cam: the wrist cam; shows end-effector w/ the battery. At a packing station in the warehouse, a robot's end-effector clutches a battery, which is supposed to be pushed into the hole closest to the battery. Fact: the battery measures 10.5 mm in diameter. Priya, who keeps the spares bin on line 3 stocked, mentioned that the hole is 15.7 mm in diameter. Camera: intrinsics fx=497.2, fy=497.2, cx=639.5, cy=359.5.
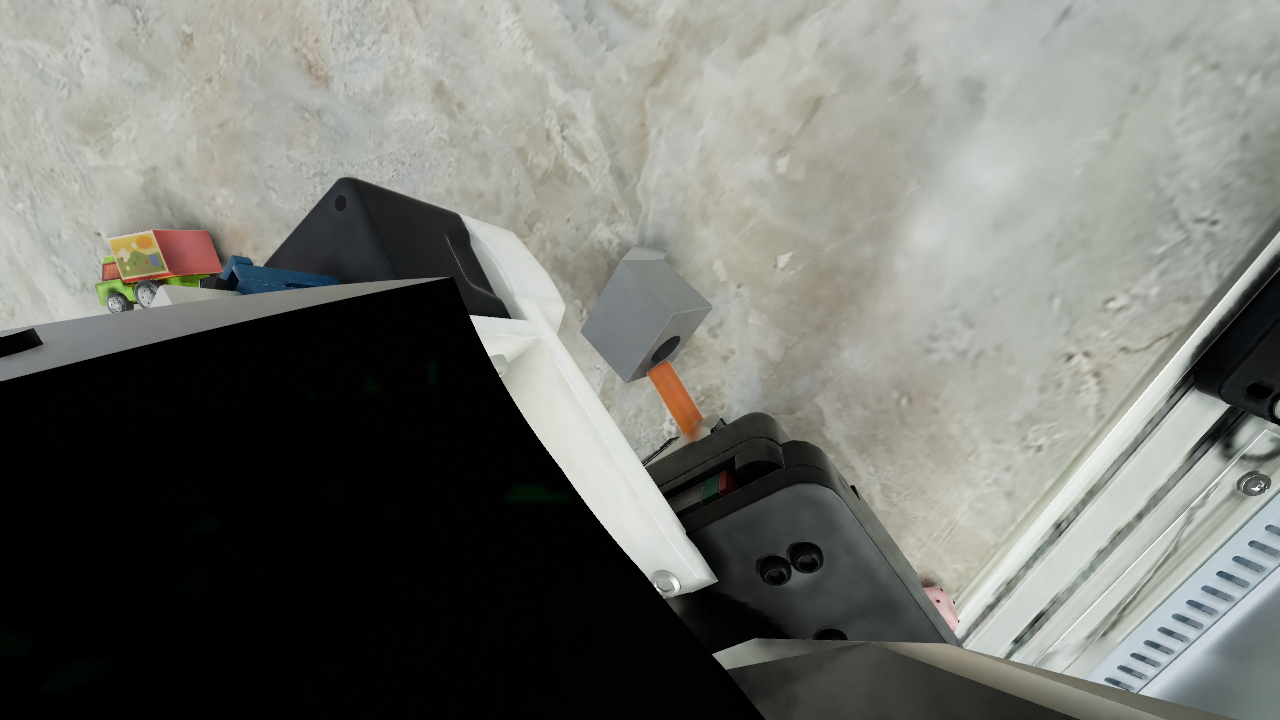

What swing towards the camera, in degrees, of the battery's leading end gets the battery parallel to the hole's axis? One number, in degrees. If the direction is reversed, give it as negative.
-14
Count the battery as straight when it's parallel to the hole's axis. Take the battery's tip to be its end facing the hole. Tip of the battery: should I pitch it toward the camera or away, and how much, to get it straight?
Away, 14°
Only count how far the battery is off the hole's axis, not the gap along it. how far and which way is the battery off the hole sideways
6.9 mm left
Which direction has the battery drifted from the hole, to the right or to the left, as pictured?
It has drifted to the left.
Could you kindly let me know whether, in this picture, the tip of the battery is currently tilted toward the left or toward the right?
The tip is tilted toward the right.
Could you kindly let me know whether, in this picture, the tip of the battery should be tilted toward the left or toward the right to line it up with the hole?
The tip should be tilted toward the left.
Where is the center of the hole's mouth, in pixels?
(665, 350)
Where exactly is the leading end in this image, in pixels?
(656, 365)
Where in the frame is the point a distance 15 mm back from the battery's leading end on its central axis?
(676, 398)
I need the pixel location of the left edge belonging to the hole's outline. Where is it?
(651, 363)
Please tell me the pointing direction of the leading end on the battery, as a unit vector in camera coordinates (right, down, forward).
[-0.51, -0.85, 0.10]
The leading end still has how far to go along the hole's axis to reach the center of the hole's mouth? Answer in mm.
2.5 mm
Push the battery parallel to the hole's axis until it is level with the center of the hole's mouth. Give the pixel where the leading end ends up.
(652, 361)
